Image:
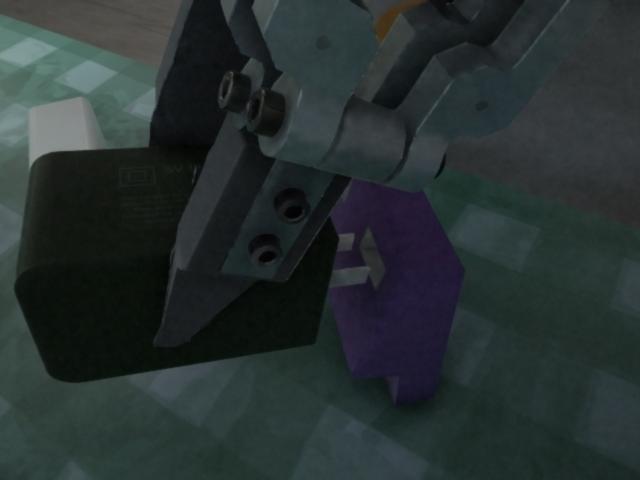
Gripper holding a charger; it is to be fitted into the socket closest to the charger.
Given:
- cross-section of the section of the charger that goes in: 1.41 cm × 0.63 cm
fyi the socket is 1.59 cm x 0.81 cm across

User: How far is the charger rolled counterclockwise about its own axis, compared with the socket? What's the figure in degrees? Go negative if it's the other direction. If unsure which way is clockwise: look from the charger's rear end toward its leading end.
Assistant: 0

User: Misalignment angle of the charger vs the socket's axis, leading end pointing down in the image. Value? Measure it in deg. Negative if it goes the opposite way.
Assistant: -8

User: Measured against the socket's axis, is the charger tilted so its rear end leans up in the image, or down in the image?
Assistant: down

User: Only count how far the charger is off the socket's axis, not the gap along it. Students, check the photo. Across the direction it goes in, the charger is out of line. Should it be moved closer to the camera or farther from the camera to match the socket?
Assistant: Farther

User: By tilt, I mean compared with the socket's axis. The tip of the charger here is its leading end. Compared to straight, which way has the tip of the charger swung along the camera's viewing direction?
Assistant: Toward the camera

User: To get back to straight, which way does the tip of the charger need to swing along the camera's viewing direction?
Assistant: Away from the camera
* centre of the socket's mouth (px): (371, 257)
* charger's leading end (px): (360, 257)
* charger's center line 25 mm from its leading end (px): (272, 267)
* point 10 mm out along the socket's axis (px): (338, 256)
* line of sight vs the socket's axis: 66°
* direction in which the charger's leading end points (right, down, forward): [0.95, -0.10, 0.29]
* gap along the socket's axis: 4 mm
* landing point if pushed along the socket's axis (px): (374, 258)
